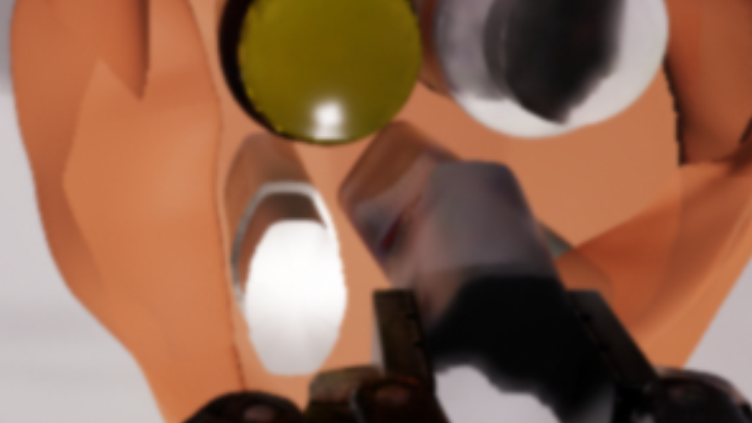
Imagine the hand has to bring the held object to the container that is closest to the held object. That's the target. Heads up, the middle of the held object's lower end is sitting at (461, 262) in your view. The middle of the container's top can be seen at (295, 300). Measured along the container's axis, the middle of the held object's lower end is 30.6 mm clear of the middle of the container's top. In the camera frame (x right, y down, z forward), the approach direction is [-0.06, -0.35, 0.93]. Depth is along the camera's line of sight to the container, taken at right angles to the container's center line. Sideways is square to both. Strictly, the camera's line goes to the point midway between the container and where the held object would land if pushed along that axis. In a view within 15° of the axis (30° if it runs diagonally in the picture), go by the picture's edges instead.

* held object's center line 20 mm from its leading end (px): (475, 313)
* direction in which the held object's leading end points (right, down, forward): [0.04, -0.51, 0.86]
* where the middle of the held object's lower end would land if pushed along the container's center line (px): (428, 221)
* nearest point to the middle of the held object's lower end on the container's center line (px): (308, 352)
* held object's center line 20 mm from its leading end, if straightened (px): (488, 296)
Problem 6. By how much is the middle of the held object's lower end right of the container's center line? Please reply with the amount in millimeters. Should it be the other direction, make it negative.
+37.3
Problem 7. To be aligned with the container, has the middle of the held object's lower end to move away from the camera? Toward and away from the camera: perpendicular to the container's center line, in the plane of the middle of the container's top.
yes
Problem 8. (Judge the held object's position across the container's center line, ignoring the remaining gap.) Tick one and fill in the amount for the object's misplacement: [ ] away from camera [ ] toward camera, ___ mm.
Toward camera, 3.5 mm
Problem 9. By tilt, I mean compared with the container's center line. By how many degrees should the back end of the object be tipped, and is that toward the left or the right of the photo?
10°, toward the right.
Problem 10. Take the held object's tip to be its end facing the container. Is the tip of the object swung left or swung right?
It's swung right.
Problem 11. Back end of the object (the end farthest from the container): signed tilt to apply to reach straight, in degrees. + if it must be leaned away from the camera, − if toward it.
-6°
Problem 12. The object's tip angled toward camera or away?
toward
